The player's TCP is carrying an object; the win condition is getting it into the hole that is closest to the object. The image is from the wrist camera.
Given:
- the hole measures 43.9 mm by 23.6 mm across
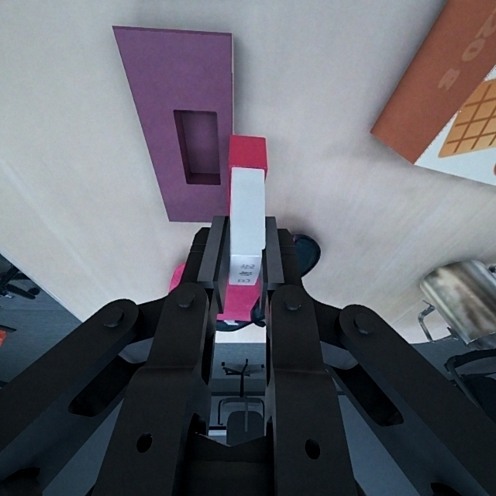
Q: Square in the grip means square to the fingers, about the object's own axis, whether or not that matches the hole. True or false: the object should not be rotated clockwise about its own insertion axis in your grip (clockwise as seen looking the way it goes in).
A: True
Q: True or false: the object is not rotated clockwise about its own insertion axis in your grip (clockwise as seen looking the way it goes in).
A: False
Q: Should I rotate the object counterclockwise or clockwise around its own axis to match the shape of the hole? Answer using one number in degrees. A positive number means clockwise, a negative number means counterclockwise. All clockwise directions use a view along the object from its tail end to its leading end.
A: -3
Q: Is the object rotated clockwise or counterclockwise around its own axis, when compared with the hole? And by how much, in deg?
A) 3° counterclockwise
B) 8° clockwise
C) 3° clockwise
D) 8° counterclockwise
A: C
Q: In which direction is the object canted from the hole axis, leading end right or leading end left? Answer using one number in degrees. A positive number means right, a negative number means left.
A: -3
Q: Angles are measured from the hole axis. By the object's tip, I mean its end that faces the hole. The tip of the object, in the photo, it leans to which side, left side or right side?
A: left
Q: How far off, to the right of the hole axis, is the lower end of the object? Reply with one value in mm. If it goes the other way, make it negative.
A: 27.5
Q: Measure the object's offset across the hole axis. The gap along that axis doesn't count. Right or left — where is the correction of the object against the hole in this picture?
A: Left
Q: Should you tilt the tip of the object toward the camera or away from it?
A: away
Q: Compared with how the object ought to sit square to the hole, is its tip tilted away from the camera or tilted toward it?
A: Toward it
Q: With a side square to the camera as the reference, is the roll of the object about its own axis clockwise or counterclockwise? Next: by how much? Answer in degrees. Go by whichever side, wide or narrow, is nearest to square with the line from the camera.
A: 5° clockwise
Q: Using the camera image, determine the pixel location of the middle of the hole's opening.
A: [199, 152]
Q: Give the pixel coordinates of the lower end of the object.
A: [245, 167]
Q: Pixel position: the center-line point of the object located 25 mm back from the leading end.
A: [245, 200]
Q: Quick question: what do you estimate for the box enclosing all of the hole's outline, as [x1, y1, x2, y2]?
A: [172, 109, 220, 185]
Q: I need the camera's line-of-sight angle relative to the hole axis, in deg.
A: 24
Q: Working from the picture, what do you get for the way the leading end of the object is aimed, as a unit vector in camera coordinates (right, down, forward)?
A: [0.00, -0.88, 0.48]
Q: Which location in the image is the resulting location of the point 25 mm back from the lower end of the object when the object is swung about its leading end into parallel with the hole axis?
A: [245, 189]
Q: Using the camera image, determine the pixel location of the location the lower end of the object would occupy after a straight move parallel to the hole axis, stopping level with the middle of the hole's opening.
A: [245, 155]
